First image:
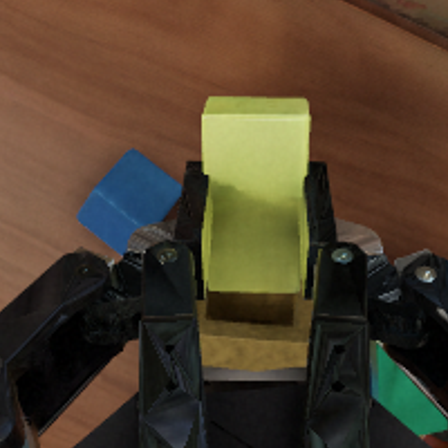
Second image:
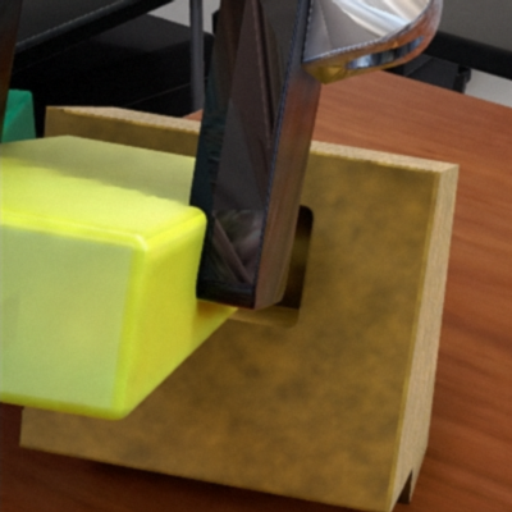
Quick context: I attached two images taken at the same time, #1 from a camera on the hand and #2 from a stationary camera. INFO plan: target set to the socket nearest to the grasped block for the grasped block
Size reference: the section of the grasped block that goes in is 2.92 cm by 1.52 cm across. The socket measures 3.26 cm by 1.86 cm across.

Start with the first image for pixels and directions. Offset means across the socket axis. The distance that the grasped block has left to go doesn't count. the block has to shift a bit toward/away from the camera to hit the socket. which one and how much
away, 8.1 mm
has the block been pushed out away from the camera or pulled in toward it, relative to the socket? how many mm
pulled in toward the camera, 8.1 mm
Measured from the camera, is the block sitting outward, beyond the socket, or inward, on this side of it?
Inward
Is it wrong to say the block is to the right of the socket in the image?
Yes
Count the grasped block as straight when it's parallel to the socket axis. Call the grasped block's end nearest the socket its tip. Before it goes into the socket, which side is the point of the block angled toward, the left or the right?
It's angled toward the right.
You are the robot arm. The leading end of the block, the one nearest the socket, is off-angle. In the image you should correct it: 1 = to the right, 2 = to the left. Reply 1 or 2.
2
